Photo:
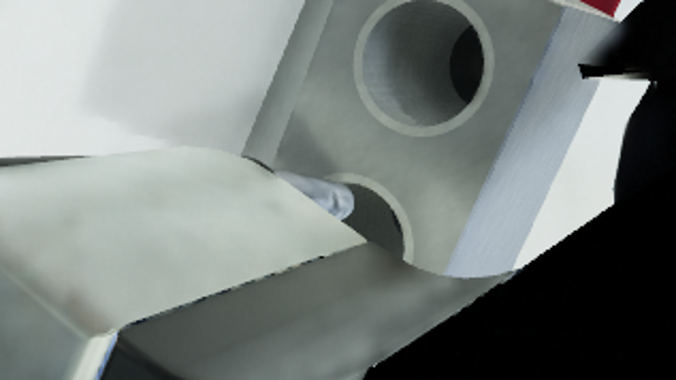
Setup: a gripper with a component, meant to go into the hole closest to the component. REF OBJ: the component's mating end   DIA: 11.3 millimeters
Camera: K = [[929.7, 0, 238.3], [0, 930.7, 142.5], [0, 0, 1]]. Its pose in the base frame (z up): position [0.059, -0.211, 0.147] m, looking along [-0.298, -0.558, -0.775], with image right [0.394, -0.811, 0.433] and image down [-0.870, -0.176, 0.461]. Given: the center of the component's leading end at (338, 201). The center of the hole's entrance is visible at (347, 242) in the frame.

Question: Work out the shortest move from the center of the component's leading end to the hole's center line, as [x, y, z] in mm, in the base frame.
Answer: [-4.0, -1.4, 2.6]

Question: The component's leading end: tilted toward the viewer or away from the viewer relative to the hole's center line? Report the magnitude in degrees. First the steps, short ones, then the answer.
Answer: If it were straight, the component would be seen about 25° from end-on
It's seen about 30° from end-on
Its rear end leans 30 - 25 = 5° away from the viewer, so its leading end points toward the viewer
=> toward, 5 degrees

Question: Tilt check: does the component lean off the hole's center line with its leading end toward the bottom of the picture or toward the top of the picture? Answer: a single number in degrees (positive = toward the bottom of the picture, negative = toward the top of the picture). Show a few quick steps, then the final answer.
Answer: Leading end at (338, 201)
10 mm back along its center line: (293, 205)
If it were straight, that would be at (300, 212)
The difference has a component of 8.6 px toward the top of the picture
At about 9.11 px/mm, that's 8.6 / 9.11 = 0.9 mm
Its rear end leans asin(0.9 / 10) = 5° that way, so its leading end points toward the bottom of the picture
=> 5

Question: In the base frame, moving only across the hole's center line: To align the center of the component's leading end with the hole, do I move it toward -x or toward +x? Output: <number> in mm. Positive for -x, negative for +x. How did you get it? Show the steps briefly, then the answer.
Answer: Move toward the bottom of the picture ≈ 4.9 mm, along [-0.66, -0.36, 0.66]
Move away from the viewer ≈ 1.0 mm, along [-0.75, 0.31, -0.58]
x: 4.9 × -0.66 + 1.0 × -0.75 = -4.0 mm
=> 4.0

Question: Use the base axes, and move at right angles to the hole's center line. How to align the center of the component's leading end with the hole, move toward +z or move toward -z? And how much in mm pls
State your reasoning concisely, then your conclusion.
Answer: Move toward the bottom of the picture ≈ 4.9 mm, along [-0.66, -0.36, 0.66]
Move away from the viewer ≈ 1.0 mm, along [-0.75, 0.31, -0.58]
z: 4.9 × 0.66 + 1.0 × -0.58 = 2.7 mm
=> +z, 2.7 mm

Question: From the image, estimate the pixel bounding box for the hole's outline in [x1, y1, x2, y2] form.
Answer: [293, 182, 404, 301]

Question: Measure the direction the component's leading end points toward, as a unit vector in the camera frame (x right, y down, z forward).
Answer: [0.59, 0.00, 0.81]

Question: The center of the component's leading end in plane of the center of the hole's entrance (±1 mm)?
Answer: yes

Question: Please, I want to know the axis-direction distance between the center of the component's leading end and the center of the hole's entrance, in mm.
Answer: 0.8 mm

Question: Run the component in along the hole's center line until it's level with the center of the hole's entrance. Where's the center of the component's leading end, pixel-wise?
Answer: (341, 200)
